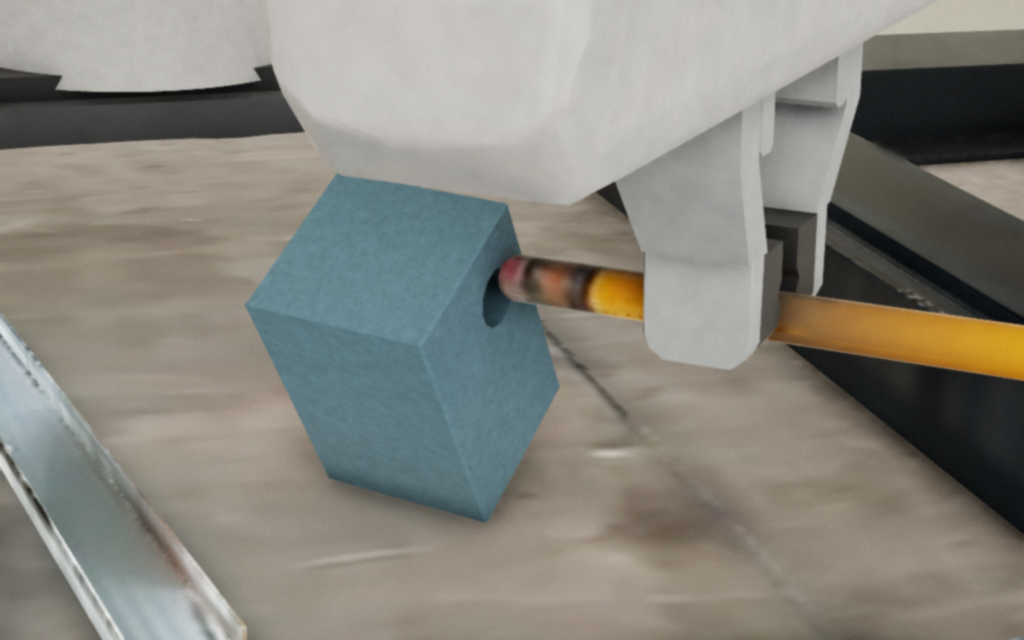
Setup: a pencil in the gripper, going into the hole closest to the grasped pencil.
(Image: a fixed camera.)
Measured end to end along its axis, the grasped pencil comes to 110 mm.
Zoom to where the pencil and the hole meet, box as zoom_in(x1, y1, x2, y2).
zoom_in(420, 150, 670, 400)
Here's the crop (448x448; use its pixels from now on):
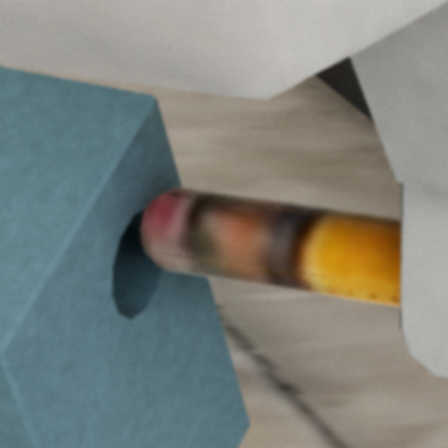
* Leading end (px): (154, 226)
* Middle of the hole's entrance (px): (139, 263)
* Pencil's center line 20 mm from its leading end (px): (338, 253)
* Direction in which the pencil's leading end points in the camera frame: [-0.88, -0.14, 0.45]
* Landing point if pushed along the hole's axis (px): (149, 225)
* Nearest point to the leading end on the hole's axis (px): (143, 264)

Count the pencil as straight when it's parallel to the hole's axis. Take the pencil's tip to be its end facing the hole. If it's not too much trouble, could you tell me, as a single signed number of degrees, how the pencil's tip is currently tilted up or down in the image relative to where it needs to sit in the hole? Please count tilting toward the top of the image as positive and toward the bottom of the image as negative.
-3°

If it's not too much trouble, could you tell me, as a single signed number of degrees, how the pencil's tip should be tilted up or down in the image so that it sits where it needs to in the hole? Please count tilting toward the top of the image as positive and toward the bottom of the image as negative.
+3°

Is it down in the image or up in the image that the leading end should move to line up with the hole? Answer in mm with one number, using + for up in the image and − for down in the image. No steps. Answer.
-3.9

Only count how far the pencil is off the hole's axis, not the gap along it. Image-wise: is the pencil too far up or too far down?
Too far up
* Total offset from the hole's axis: 4.0 mm
